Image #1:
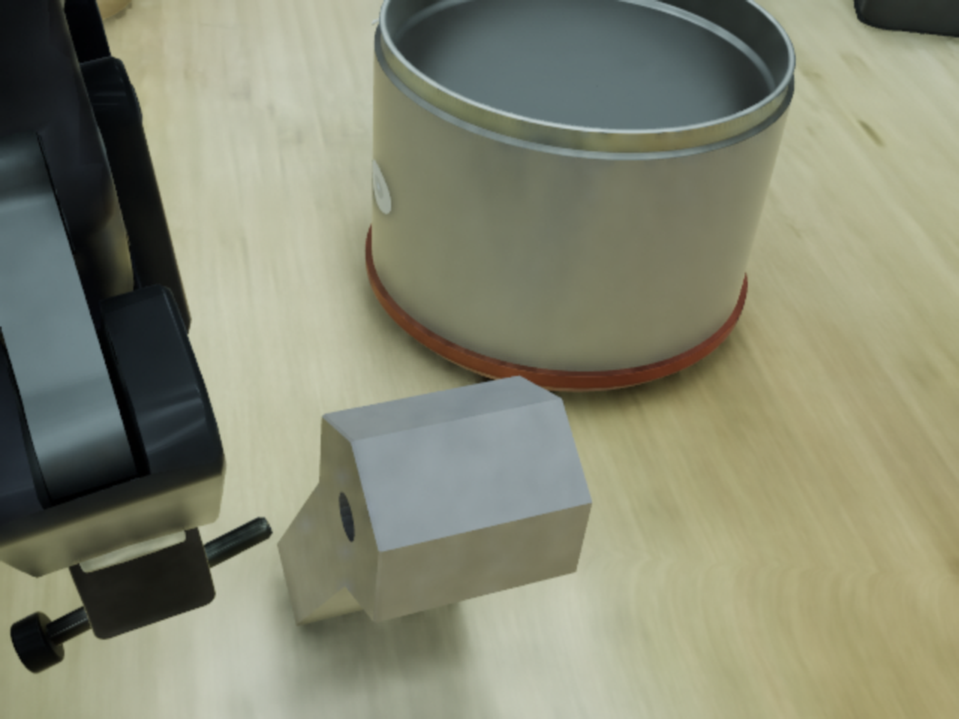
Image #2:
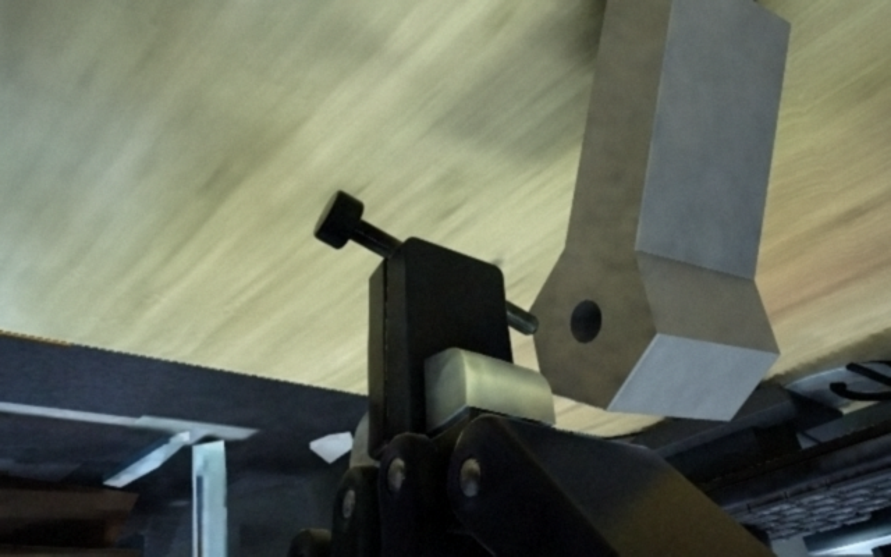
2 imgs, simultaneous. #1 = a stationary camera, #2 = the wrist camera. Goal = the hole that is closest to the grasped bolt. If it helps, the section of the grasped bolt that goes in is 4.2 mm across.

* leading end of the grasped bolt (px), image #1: (268, 525)
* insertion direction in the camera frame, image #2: [0.83, 0.16, 0.54]
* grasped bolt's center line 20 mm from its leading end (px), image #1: (165, 577)
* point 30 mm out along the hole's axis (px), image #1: (181, 553)
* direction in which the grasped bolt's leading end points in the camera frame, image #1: [0.89, -0.45, 0.08]
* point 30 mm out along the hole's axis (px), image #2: (470, 301)
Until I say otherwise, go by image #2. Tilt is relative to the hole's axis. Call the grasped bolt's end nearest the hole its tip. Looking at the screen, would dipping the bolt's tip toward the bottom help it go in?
No
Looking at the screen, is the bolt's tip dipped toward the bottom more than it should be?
Yes
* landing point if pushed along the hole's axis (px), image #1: (348, 507)
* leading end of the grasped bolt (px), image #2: (534, 327)
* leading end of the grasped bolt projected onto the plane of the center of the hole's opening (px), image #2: (587, 336)
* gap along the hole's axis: 14.6 mm
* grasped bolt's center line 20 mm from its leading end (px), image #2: (451, 281)
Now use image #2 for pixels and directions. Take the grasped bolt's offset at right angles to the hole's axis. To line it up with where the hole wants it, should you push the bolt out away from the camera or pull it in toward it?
Push out
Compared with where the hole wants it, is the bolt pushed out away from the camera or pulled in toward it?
Pulled in
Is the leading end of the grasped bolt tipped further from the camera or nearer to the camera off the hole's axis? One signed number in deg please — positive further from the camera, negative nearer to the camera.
-12
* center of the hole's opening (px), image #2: (585, 321)
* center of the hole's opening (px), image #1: (346, 516)
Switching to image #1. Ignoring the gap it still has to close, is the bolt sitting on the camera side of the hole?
Yes
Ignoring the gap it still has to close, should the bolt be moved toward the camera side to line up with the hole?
No
